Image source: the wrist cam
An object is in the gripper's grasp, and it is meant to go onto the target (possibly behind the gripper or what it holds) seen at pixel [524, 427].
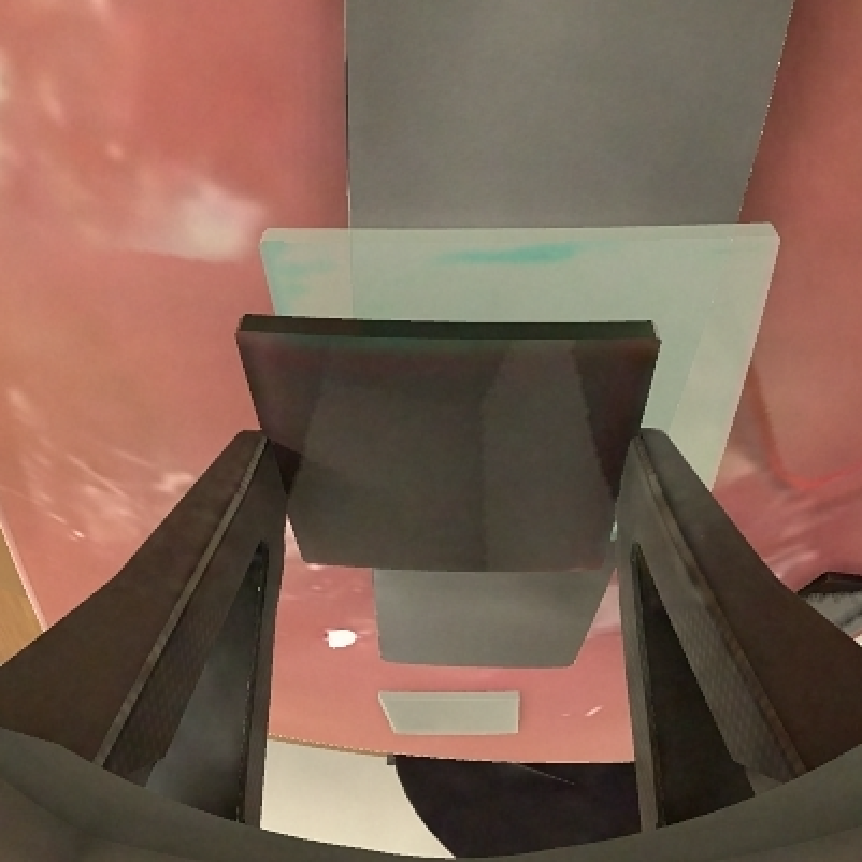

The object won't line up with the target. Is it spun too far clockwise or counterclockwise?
It's spun 2° too far clockwise.
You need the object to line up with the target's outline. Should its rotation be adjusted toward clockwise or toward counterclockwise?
It should be adjusted toward counterclockwise.
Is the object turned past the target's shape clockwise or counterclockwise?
clockwise
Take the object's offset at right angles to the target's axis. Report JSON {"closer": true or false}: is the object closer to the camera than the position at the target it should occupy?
{"closer": true}
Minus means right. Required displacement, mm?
-11.0 mm
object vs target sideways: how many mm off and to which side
11.0 mm, left
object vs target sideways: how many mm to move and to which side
11.0 mm, right
